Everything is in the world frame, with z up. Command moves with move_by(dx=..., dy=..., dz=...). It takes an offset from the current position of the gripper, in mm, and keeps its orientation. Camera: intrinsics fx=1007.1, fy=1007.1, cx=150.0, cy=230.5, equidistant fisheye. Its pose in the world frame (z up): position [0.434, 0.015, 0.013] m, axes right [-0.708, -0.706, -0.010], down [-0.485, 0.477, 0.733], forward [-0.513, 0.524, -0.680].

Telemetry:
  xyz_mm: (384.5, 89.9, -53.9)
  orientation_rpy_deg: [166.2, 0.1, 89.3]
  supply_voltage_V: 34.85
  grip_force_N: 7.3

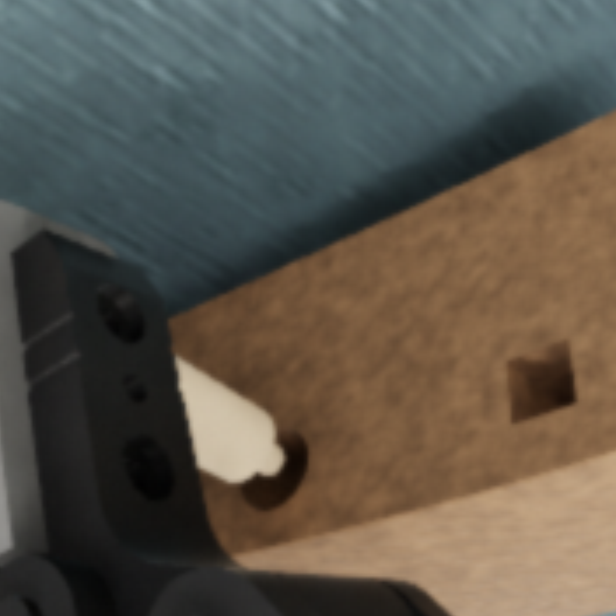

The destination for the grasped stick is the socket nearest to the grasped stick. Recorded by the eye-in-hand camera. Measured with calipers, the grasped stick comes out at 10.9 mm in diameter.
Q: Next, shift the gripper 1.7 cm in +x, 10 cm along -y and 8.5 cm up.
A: move_by(dx=17.0, dy=-100.0, dz=85.0)
